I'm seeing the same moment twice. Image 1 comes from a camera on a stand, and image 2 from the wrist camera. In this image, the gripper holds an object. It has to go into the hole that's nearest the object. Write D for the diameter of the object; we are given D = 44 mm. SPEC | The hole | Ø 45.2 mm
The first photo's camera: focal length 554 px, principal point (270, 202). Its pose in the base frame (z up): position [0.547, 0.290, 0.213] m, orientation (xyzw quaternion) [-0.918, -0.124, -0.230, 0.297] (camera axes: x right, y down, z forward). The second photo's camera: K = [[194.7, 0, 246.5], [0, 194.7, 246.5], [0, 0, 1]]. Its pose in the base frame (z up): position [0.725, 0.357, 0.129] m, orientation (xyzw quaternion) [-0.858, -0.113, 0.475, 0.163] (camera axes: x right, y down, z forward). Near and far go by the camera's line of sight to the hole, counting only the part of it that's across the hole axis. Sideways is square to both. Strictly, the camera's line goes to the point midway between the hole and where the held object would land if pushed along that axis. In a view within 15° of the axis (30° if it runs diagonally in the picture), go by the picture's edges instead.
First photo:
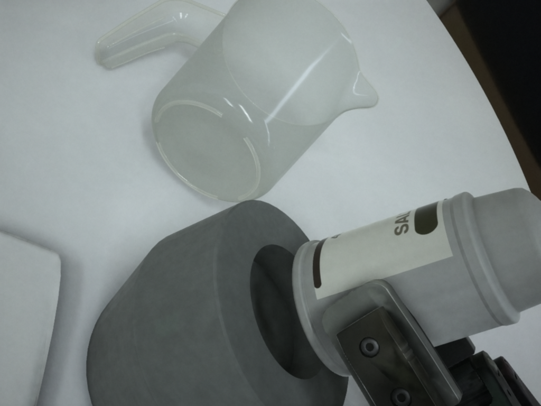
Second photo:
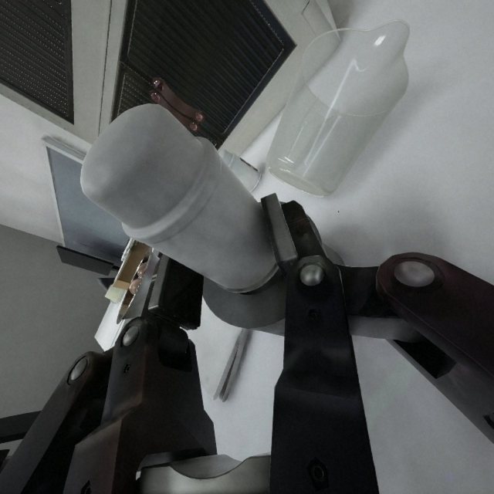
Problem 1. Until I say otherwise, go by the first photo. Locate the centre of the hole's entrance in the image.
(291, 309)
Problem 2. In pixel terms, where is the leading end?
(327, 307)
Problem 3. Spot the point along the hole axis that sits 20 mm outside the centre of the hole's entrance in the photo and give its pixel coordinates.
(344, 291)
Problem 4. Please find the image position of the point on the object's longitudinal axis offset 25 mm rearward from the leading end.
(399, 285)
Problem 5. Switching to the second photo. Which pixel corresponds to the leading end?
(245, 251)
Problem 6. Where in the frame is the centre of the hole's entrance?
(251, 255)
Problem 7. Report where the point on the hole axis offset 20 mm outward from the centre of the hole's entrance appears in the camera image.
(233, 240)
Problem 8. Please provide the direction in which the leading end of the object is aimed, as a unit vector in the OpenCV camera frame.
[0.46, 0.40, 0.79]
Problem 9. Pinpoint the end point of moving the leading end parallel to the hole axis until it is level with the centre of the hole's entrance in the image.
(255, 259)
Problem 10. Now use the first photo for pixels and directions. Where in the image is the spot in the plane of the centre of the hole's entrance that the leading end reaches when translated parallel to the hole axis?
(296, 317)
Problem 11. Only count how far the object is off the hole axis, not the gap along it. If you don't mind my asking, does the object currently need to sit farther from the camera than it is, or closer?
closer
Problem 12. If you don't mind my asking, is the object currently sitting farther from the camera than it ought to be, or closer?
farther
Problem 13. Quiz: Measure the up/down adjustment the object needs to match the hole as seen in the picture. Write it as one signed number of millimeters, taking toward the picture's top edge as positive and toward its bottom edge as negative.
+3.1 mm
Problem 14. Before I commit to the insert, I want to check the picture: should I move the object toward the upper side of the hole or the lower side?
Move it toward the upper side in the picture.
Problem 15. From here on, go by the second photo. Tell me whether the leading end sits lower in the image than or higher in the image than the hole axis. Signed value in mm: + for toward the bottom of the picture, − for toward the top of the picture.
+0.3
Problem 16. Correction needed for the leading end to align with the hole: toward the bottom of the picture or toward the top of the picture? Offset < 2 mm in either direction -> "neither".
neither
